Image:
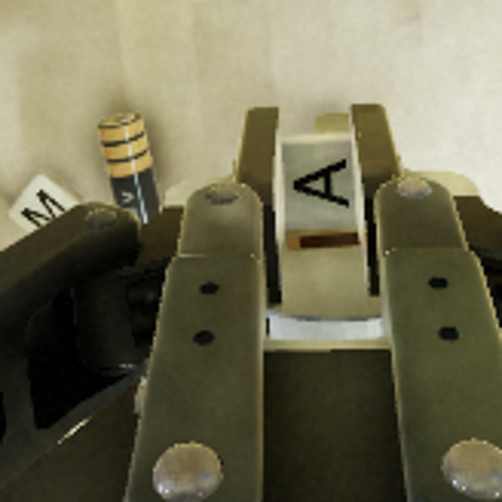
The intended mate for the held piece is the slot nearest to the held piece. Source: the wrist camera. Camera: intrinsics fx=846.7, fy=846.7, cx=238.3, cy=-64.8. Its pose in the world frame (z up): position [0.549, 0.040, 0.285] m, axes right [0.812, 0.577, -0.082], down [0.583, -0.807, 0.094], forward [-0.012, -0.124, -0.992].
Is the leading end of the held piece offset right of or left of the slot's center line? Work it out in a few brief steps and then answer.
Leading end at (320, 226), slot at (347, 239)
Gap along the axis ≈ 3.4 mm
Pushed straight in, it lands at (322, 241)
Its miss has a component of 25.3 px left
Scale that way ≈ 4.81 px/mm
Offset = 25.3 / 4.81 = 5.3 mm
Answer: left
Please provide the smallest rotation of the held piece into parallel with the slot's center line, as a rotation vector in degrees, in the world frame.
[-1, -1, 3]
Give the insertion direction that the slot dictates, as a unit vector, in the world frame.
[0.67, -0.74, 0.00]
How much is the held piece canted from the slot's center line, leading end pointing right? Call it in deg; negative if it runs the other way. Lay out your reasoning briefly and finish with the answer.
Leading end at (320, 226)
10 mm back along its center line: (318, 179)
If it were straight, that would be at (315, 179)
The difference has a component of 2.7 px right
At about 4.83 px/mm, that's 2.7 / 4.83 = 0.6 mm
Its rear end leans asin(0.6 / 10) = 3° that way, so its leading end points left
Answer: -3
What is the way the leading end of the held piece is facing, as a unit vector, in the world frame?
[0.63, -0.78, -0.01]
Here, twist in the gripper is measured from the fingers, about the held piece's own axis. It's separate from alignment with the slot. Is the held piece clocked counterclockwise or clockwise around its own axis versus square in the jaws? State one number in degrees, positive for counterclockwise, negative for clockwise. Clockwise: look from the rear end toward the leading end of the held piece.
1
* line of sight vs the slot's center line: 65°
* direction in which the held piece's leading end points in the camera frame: [0.06, 0.99, 0.10]
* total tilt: 3°
